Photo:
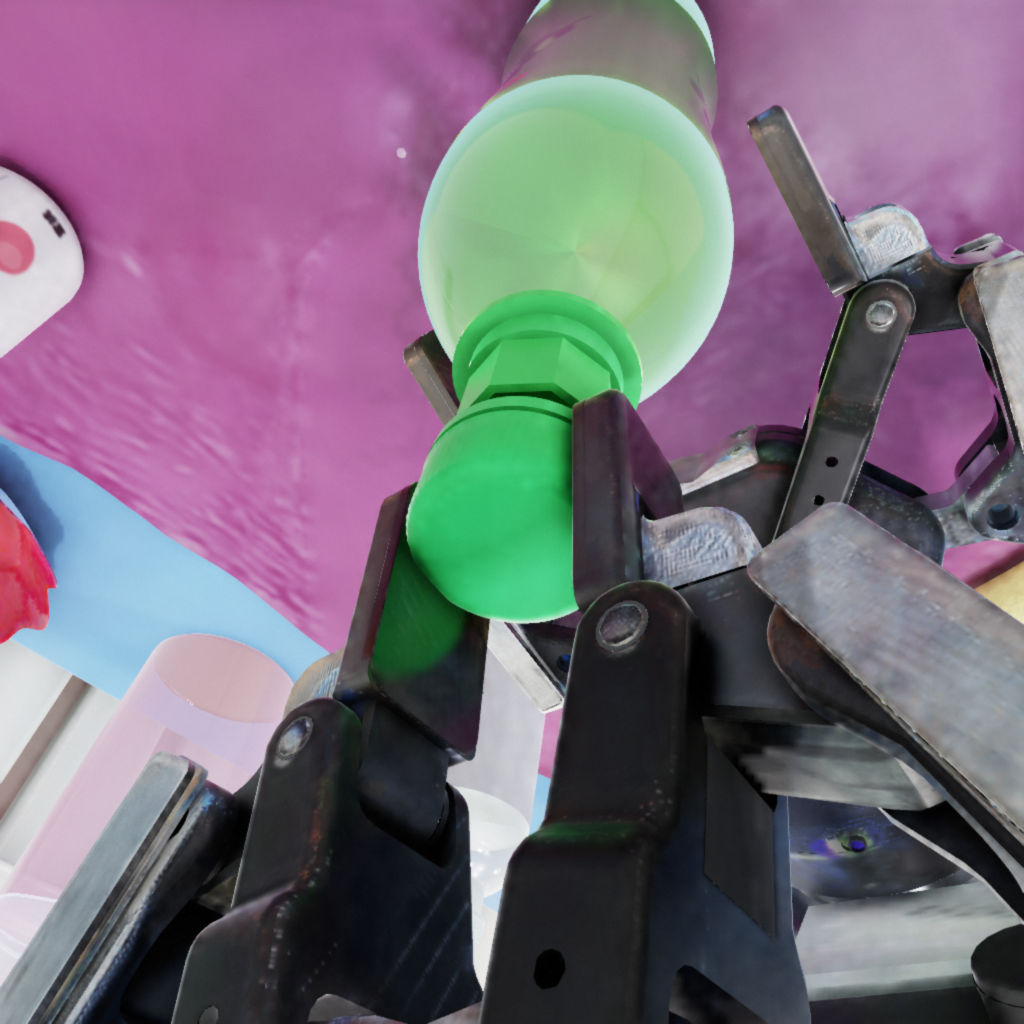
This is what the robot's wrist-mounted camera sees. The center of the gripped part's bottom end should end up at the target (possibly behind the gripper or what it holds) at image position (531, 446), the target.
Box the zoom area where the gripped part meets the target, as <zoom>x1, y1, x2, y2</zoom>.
<zoom>370, 300, 720, 650</zoom>
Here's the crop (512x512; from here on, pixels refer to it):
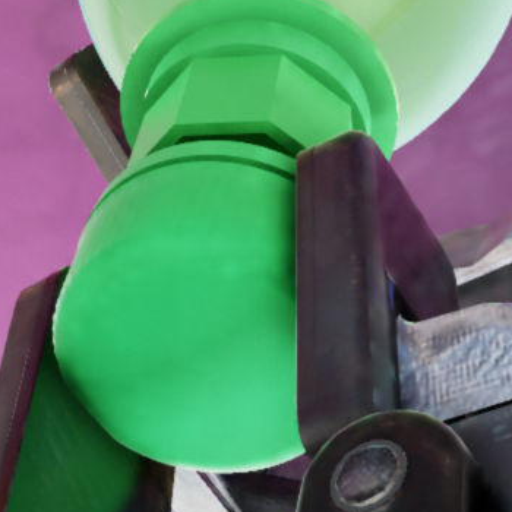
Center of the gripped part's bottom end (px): (226, 266)
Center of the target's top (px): (236, 214)
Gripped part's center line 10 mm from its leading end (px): (212, 327)
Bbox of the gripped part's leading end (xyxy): [85, 139, 372, 376]
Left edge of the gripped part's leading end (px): (85, 235)
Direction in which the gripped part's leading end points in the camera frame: [0.15, -0.61, 0.78]
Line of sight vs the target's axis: 39.1°
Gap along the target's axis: 5.2 mm
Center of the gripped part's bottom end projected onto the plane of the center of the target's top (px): (233, 234)
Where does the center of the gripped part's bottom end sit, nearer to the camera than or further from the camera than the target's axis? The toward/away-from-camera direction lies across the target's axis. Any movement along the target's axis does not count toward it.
Further
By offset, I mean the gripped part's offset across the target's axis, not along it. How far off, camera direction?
2.6 mm too far from the camera.
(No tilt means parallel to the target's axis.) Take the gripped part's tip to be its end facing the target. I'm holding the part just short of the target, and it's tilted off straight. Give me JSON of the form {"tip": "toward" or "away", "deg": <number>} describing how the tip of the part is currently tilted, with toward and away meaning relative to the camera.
{"tip": "away", "deg": 5.1}
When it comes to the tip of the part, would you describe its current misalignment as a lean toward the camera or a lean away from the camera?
Away
